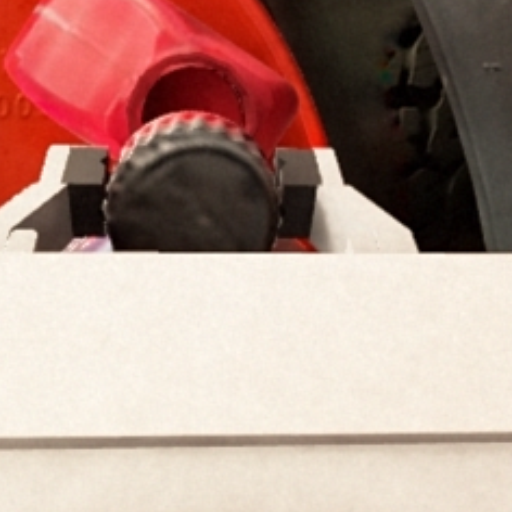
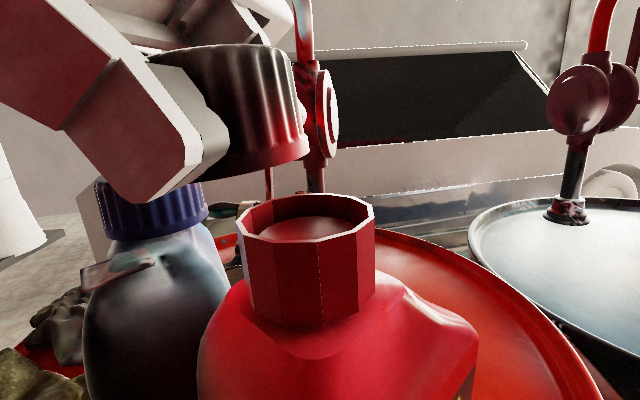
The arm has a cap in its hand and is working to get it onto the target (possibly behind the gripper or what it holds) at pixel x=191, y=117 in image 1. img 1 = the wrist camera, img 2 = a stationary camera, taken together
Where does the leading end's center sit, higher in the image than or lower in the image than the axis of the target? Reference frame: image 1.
Lower
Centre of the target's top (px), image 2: (305, 212)
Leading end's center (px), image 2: (231, 163)
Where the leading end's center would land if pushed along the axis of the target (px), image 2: (239, 212)
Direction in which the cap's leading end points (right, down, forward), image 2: [0.15, 0.95, 0.29]
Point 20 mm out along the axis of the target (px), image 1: (192, 118)
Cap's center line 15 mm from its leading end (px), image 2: (218, 108)
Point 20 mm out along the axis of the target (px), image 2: (299, 141)
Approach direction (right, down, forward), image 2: [0.07, 0.95, 0.31]
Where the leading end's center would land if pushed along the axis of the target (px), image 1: (191, 187)
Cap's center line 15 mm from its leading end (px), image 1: (192, 206)
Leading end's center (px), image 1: (192, 193)
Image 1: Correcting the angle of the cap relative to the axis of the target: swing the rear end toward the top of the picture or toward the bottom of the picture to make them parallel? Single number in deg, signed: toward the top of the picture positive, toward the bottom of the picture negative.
+5
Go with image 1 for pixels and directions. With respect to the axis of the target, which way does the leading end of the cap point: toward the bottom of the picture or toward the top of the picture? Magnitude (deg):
5 degrees up
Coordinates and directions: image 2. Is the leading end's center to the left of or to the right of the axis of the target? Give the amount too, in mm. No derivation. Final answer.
18.7 mm left
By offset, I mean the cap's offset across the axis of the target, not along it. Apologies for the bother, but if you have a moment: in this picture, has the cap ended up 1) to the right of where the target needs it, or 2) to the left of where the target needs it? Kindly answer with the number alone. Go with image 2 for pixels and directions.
2
